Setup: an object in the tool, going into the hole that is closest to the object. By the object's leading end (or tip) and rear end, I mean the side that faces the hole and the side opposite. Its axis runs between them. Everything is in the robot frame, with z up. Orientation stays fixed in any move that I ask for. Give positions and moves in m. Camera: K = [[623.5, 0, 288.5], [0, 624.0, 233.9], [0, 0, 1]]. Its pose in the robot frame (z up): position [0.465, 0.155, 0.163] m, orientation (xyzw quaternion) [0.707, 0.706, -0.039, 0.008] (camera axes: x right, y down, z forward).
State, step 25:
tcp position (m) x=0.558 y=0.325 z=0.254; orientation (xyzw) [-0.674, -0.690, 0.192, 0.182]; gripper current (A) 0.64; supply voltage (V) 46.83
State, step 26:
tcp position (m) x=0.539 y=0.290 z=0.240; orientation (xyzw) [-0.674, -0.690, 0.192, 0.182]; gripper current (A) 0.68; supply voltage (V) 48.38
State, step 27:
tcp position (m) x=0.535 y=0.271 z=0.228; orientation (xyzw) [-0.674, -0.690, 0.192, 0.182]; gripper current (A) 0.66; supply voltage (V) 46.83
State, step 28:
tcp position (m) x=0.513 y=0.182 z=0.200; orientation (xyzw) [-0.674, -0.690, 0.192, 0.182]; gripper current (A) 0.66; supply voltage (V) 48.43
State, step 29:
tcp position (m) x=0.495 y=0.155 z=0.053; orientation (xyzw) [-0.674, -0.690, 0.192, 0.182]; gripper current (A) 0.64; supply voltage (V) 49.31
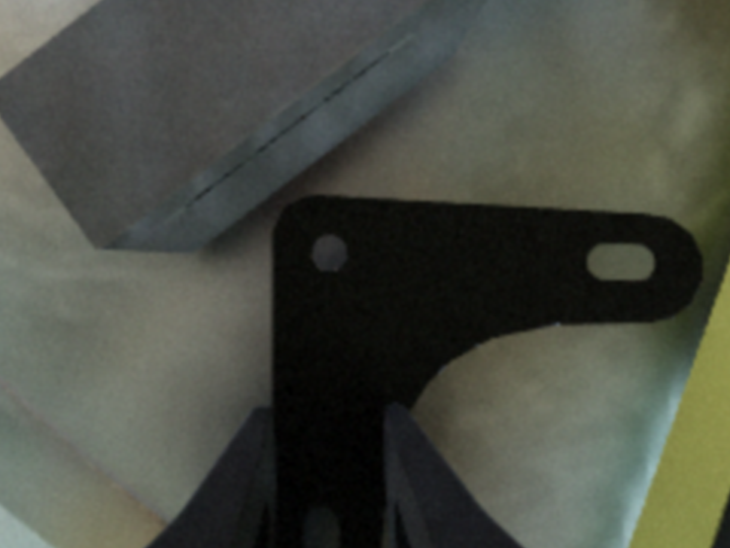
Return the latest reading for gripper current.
0.64 A
